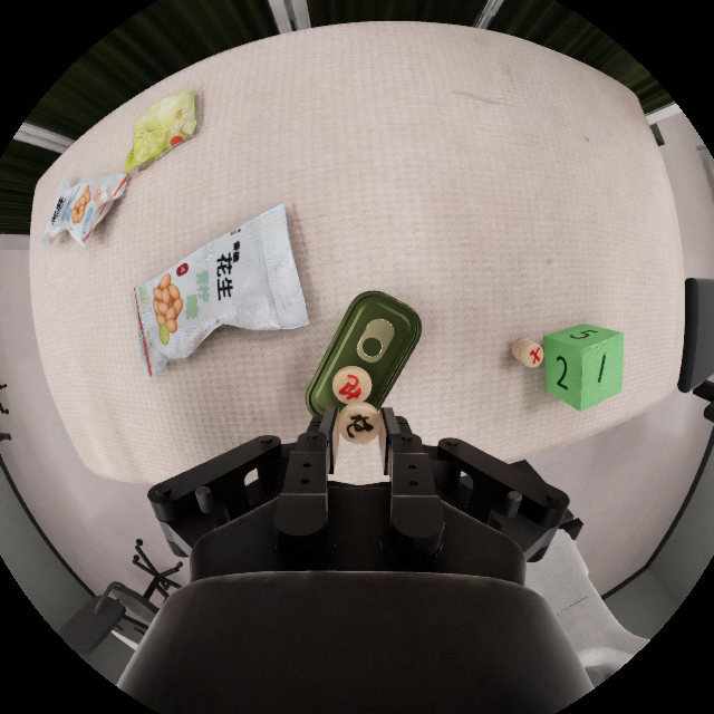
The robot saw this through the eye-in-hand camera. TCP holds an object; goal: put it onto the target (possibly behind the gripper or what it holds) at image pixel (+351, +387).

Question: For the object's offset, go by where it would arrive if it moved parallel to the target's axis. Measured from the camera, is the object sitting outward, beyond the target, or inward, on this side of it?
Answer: Outward
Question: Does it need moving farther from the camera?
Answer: No.
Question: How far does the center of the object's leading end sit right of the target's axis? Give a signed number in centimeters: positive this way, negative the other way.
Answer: +0.5
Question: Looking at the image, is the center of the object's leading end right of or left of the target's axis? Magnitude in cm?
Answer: right, 0.5 cm
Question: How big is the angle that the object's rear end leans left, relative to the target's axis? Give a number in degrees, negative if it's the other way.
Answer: 0
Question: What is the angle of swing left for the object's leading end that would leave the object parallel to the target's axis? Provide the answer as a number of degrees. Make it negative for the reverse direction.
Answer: 0
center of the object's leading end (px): (359, 419)
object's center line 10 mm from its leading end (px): (359, 426)
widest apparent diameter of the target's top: 38 px
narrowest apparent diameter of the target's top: 35 px
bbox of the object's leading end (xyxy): [339, 400, 379, 437]
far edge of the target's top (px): (351, 405)
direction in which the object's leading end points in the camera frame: [0.01, -0.19, 0.98]
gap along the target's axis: 1.5 cm
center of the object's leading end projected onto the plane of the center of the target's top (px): (359, 409)
